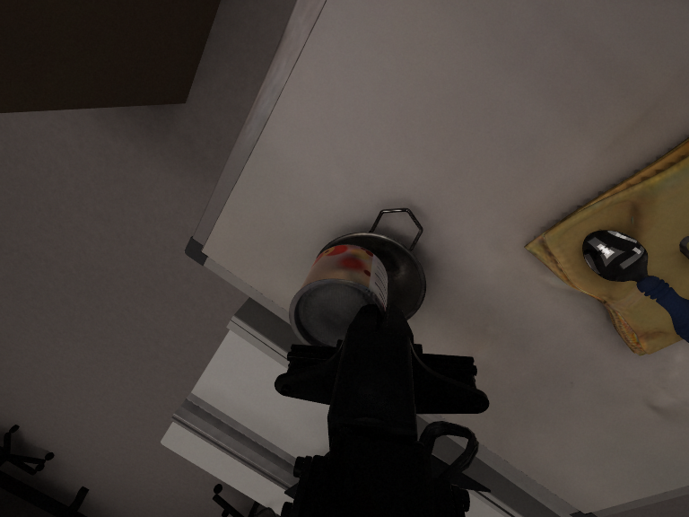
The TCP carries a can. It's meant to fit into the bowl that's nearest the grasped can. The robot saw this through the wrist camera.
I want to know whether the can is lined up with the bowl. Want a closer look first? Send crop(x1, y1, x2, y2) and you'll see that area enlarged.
crop(210, 140, 430, 360)
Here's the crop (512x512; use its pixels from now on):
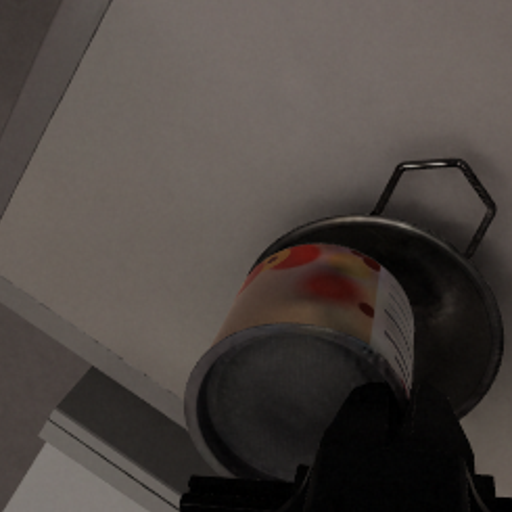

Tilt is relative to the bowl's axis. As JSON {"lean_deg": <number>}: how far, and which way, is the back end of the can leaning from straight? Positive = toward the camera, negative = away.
{"lean_deg": 2}
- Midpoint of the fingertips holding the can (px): [398, 416]

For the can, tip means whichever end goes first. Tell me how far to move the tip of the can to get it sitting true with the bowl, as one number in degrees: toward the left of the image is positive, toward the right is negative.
-3°
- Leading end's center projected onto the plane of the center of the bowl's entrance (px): [328, 309]

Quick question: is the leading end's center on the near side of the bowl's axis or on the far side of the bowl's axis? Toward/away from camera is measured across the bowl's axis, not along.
Near side

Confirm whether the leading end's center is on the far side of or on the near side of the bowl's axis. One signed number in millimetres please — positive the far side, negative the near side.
-7.5
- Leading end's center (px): [323, 324]
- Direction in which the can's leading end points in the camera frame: [0.15, -0.46, 0.88]
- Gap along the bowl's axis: 10.0 mm
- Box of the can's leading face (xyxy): [236, 242, 414, 397]
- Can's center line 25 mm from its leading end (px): [313, 363]
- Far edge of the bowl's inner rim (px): [335, 429]
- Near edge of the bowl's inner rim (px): [400, 232]
